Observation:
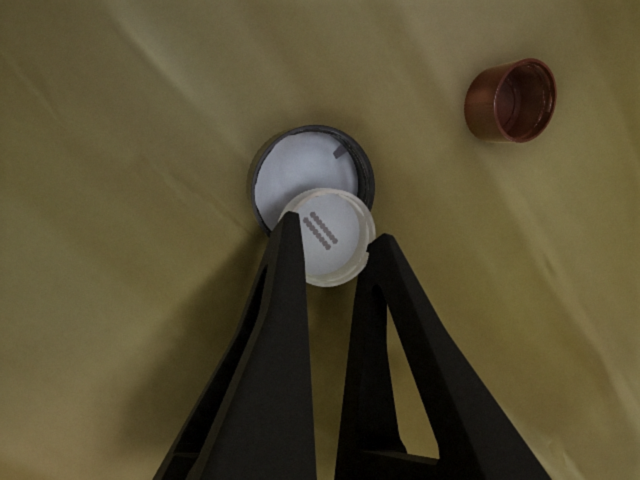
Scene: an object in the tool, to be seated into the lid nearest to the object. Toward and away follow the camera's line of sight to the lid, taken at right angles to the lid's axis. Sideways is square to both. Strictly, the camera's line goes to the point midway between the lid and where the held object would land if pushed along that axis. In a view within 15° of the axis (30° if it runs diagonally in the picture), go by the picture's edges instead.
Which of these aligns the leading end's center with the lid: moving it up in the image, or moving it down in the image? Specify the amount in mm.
up, 10.9 mm
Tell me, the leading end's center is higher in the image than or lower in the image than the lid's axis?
lower
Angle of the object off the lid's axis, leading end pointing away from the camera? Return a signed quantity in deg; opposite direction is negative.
3
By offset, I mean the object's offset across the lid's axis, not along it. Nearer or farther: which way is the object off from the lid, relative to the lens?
Farther
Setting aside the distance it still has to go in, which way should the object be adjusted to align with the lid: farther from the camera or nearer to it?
Nearer
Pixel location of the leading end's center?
[319, 233]
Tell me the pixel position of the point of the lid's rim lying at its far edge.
[362, 222]
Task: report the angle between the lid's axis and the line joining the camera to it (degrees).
20°
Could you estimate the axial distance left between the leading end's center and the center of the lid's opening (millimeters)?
3.6 mm
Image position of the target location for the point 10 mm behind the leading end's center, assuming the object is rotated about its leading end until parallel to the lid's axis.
[330, 241]
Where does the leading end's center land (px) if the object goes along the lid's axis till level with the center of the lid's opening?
[316, 231]
